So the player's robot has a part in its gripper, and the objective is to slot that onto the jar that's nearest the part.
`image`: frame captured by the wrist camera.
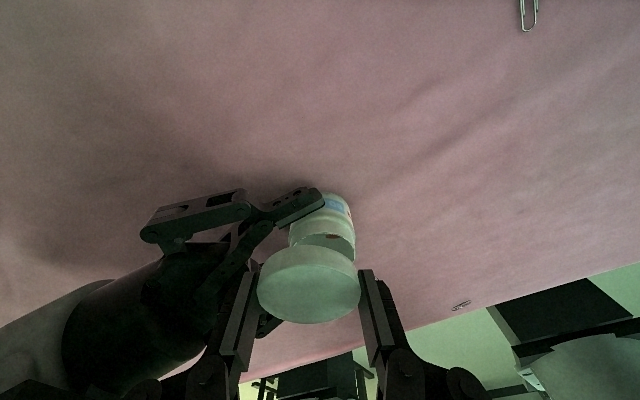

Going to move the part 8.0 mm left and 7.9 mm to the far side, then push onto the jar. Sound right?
No. That move goes the wrong way. Move the part 8.0 mm right and 7.9 mm to the far side. Then guide it straight on.
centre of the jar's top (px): (321, 256)
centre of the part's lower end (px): (309, 276)
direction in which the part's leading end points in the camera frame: [-0.02, -0.56, 0.83]
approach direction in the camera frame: [-0.01, -0.55, 0.83]
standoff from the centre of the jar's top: 21.5 mm
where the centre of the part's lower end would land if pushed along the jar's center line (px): (310, 248)
